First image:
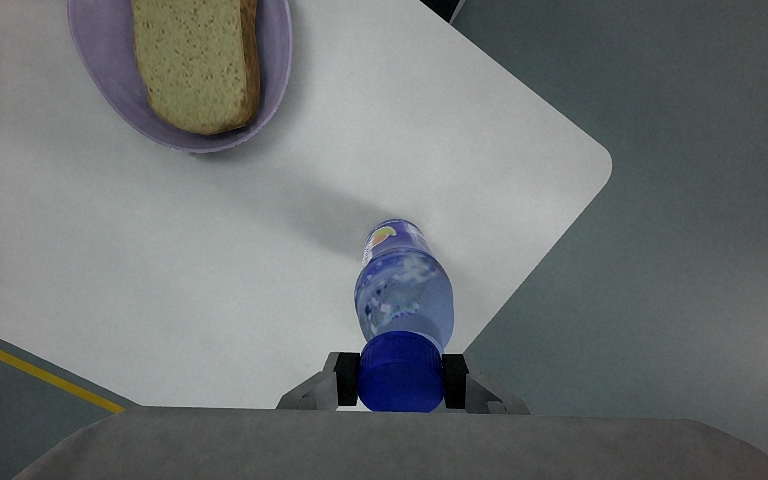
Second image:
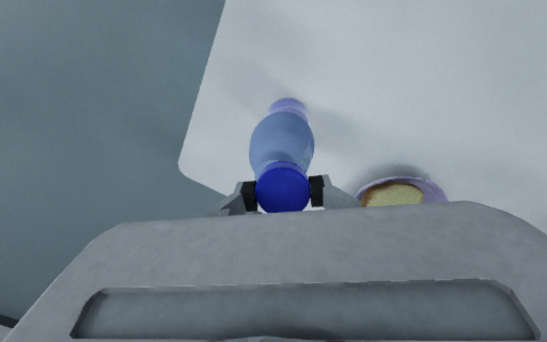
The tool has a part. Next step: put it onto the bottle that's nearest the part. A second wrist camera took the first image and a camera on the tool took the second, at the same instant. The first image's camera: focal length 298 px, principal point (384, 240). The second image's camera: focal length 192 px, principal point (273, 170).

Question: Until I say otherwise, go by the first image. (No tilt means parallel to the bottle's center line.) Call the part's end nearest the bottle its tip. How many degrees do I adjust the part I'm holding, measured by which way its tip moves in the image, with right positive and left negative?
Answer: -3°
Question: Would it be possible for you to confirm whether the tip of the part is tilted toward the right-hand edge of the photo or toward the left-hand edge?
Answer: It is tilted toward the right-hand edge.
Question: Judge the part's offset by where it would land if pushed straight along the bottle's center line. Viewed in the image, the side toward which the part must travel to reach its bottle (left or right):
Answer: Right
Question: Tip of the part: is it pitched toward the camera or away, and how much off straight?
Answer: Toward, 10°
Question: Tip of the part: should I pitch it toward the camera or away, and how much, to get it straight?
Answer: Away, 10°
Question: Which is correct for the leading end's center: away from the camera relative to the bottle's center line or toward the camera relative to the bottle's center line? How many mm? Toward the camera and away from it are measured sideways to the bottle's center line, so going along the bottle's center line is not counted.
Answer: 3.4 mm toward
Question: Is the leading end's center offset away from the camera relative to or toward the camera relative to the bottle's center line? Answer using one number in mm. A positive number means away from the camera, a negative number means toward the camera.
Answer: -3.4
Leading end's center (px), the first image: (400, 361)
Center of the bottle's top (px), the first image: (412, 360)
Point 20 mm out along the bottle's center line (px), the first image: (416, 389)
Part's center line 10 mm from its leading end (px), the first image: (400, 378)
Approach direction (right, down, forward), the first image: [0.00, -0.27, 0.96]
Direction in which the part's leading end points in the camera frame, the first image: [0.04, -0.44, 0.90]
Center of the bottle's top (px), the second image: (275, 179)
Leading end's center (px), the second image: (283, 184)
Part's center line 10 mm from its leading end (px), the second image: (282, 189)
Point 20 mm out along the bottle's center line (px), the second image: (272, 193)
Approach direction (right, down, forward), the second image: [0.11, -0.47, 0.88]
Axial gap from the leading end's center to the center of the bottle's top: 4.3 mm
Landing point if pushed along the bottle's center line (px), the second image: (283, 181)
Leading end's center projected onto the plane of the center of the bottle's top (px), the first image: (400, 355)
